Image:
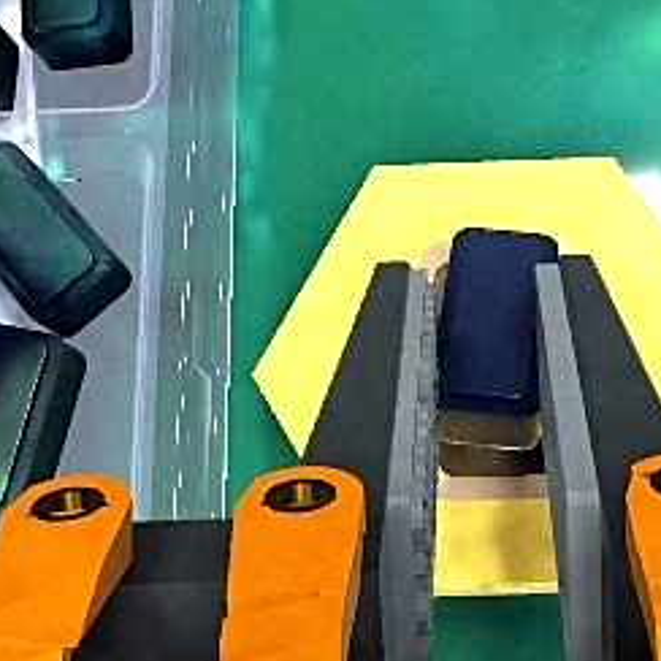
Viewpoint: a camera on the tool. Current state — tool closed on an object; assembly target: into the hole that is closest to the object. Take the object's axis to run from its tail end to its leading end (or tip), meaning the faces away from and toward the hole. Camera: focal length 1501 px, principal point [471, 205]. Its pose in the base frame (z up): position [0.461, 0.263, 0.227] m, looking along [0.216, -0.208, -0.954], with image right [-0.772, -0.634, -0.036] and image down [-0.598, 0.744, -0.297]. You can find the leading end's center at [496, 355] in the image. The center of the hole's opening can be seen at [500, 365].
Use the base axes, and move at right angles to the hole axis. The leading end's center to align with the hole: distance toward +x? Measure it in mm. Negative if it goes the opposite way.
-0.4

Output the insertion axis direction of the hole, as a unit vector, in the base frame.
[0.00, 0.00, -1.00]

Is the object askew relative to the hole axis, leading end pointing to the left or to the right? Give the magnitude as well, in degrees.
0°

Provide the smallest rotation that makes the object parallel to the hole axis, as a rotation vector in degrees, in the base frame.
[-11, -9, 0]

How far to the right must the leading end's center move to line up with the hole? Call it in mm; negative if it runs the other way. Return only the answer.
+0.3

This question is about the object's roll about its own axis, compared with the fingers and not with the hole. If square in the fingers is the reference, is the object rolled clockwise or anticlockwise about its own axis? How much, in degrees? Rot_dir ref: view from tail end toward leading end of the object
9° clockwise

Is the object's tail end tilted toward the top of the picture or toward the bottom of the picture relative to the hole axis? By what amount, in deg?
14° up

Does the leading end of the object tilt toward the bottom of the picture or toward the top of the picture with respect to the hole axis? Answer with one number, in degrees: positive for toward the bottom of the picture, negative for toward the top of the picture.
+14

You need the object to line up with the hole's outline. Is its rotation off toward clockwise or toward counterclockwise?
It's off toward clockwise.

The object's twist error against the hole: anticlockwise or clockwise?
The twist error is clockwise.
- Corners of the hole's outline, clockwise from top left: [433, 260], [560, 256], [570, 473], [437, 478]
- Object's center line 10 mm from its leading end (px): [495, 321]
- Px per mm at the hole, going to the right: 7.1
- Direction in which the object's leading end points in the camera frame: [0.04, 0.52, 0.85]
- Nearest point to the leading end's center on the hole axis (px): [499, 356]
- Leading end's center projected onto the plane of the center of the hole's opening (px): [497, 364]
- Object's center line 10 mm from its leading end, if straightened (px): [495, 339]
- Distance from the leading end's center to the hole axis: 0.4 mm
